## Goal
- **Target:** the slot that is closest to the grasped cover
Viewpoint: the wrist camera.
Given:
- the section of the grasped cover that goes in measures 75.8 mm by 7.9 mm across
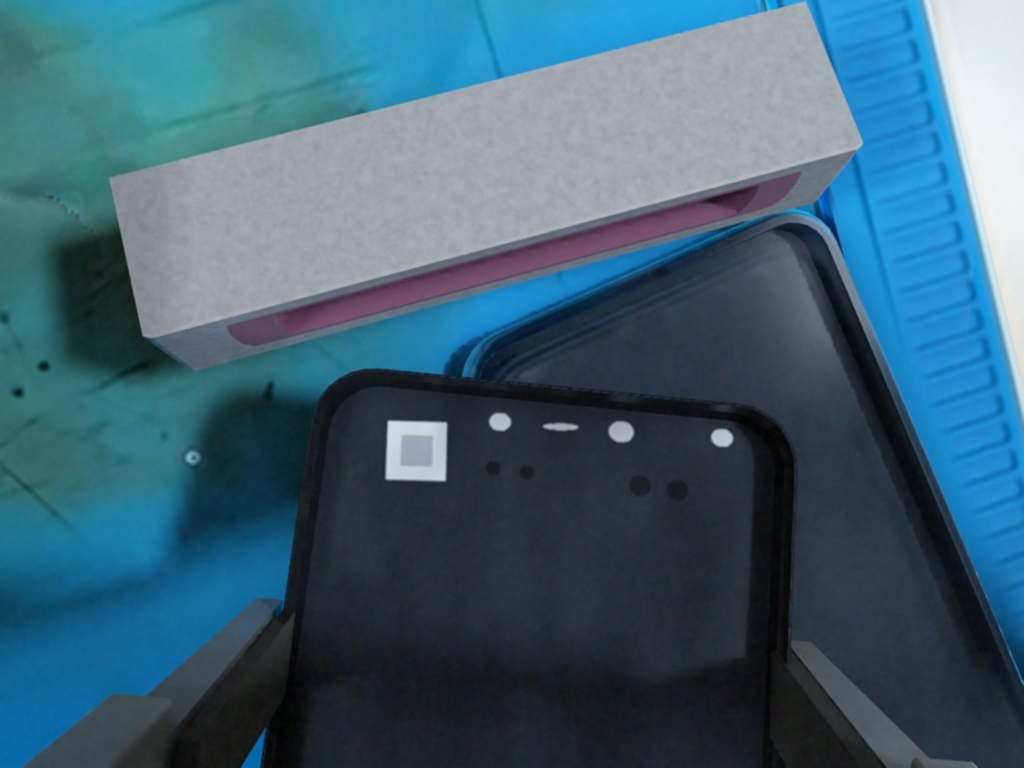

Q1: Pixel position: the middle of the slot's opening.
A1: [520, 261]

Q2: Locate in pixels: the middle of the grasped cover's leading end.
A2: [557, 387]

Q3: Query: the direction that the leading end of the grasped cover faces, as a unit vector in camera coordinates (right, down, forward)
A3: [0.10, -0.98, 0.20]

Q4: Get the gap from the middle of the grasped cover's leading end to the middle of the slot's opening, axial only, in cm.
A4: 2.1 cm

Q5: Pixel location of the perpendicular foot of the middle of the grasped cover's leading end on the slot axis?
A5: [558, 382]

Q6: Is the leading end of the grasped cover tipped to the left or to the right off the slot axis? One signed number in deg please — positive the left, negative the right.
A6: -22

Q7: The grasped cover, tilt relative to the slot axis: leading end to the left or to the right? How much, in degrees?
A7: Right, 22°

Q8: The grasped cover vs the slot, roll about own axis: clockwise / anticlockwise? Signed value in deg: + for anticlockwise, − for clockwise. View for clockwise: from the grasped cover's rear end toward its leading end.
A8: 1

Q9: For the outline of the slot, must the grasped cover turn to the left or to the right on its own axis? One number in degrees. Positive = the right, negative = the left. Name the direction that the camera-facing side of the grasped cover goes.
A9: 1

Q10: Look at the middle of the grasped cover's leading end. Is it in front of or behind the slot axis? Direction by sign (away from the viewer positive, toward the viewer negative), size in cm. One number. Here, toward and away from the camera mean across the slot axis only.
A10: 0.4

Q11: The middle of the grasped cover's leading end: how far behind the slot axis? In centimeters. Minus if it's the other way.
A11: 0.4
